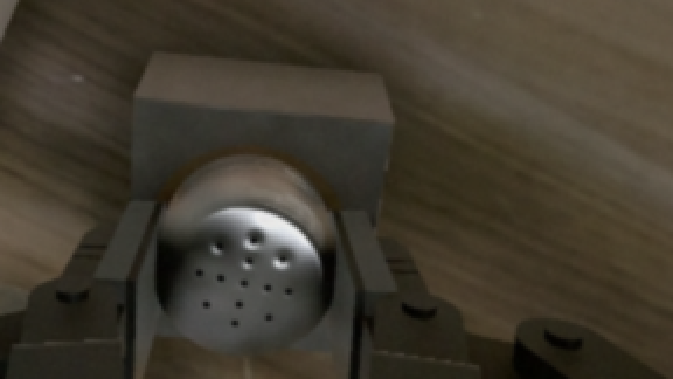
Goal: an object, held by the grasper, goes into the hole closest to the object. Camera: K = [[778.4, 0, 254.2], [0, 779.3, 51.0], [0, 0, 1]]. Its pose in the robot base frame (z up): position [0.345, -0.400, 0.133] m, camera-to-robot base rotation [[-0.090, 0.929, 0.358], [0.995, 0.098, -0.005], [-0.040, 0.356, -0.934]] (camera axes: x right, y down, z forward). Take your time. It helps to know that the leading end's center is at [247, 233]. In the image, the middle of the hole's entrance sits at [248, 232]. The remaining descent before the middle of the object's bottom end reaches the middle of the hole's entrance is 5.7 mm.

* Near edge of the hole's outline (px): [254, 158]
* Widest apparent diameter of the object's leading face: 166 px
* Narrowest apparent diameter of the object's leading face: 154 px
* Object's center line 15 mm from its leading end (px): [245, 268]
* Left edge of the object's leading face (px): [164, 226]
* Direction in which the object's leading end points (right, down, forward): [0.02, -0.20, 0.98]
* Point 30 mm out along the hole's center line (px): [239, 331]
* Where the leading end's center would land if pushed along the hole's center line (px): [248, 217]
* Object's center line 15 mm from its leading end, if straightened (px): [243, 280]
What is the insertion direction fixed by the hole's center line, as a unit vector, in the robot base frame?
[0.00, 0.00, -1.00]
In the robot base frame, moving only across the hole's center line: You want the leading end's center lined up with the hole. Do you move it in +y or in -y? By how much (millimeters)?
0 mm
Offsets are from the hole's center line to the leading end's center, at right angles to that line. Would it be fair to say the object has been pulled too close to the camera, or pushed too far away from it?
pulled
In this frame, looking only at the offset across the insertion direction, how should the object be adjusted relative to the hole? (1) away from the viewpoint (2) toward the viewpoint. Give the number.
1
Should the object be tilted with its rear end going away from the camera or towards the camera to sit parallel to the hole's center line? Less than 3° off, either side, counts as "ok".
Away
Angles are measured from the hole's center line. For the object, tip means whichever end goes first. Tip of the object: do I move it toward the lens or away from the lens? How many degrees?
Toward the lens, 10°
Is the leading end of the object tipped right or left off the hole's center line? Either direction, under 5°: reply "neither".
neither
